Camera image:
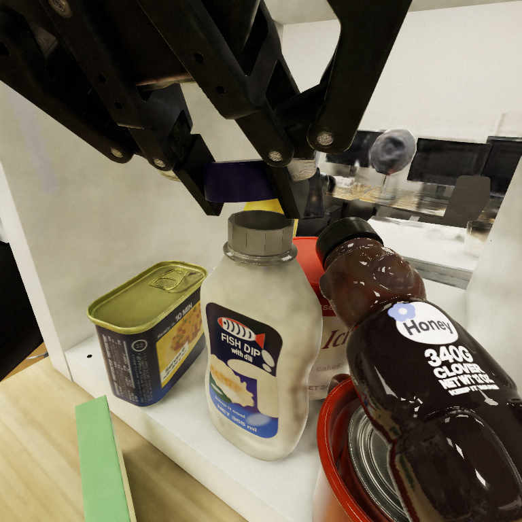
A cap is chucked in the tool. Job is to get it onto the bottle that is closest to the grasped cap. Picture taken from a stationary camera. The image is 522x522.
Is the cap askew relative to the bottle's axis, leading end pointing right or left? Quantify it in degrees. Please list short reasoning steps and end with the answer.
Leading end at [247, 196]
10 mm back along its center line: [246, 175]
If it were straight, that would be at [248, 175]
The difference has a component of 2.1 px left
At about 2.1 px/mm, that's 2.1 / 2.1 = 1.0 mm
Its rear end leans asin(1.0 / 10) = 6° that way, so its leading end points right
Answer: 6 deg right
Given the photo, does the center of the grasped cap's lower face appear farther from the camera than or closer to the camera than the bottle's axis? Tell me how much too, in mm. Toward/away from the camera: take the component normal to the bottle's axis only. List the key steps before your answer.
Leading end at [247, 196], bottle at [261, 219]
Gap along the axis ≈ 12.9 mm
Pushed straight on, it lands at [246, 221]
Its miss has a component of 3.2 px closer to the camera
Scale that way ≈ 0.61 px/mm
Offset = 3.2 / 0.61 = 5.2 mm
Answer: 5.2 mm closer
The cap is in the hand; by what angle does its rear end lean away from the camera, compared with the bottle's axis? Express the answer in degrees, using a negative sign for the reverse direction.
6
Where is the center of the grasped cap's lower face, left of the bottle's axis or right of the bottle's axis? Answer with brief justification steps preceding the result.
Leading end at [247, 196], bottle at [261, 219]
Gap along the axis ≈ 12.9 mm
Pushed straight on, it lands at [246, 221]
Its miss has a component of 14.9 px left
Scale that way ≈ 1.93 px/mm
Offset = 14.9 / 1.93 = 7.7 mm
Answer: left
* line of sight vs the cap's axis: 82 deg
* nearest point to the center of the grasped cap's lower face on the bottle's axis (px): [263, 194]
